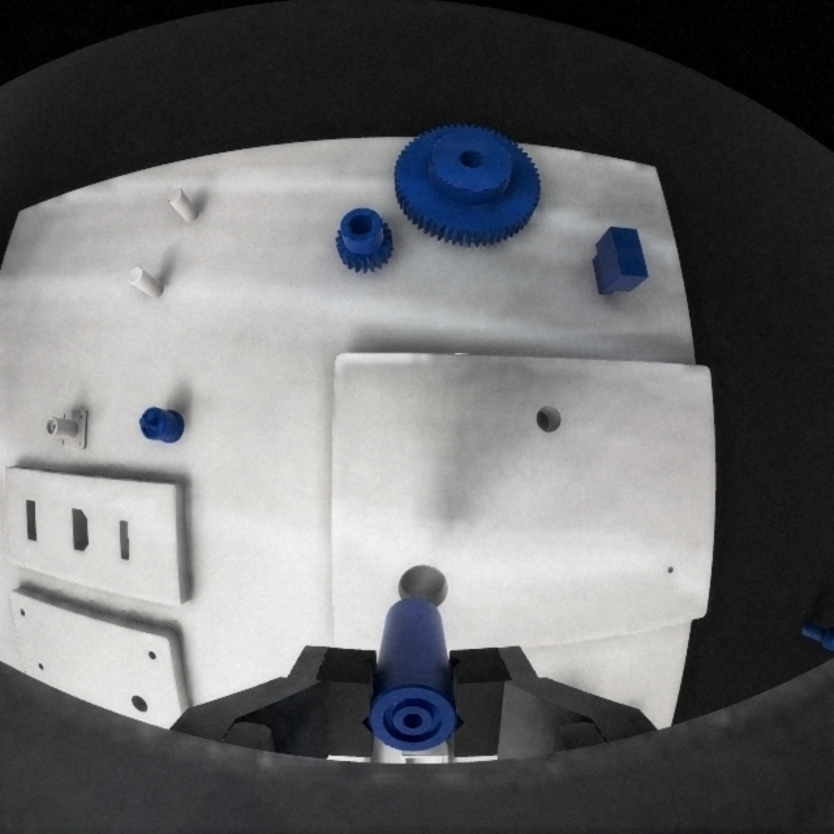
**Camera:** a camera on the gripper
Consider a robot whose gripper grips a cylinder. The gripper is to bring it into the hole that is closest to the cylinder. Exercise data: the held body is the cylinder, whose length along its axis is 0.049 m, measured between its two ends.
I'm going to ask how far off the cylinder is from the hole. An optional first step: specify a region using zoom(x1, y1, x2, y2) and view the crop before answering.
zoom(340, 500, 560, 720)
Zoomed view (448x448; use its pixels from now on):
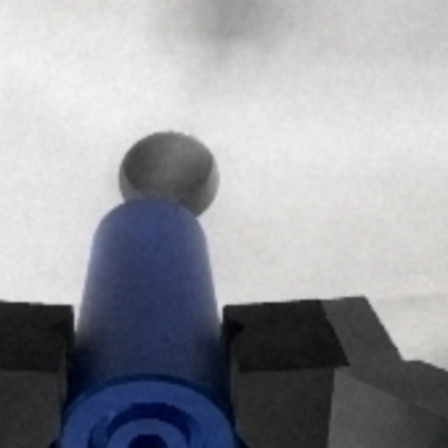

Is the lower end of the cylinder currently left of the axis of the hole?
yes

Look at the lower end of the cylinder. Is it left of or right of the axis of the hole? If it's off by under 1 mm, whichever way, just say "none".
left

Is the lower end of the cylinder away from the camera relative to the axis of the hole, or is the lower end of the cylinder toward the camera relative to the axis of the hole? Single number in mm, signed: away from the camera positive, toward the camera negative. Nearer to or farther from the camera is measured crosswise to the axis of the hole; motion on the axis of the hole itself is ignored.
+2

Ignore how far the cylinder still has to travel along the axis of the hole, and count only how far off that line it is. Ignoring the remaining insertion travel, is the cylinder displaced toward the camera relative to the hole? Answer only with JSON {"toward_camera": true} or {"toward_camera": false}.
{"toward_camera": false}

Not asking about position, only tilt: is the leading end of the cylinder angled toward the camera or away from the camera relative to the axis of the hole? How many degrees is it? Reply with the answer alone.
1° toward
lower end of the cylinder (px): (149, 248)
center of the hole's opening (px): (169, 179)
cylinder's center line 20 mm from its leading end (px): (149, 310)
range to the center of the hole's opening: 15.0 cm
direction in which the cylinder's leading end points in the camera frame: [0.00, 0.09, 1.00]
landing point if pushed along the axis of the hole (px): (149, 193)
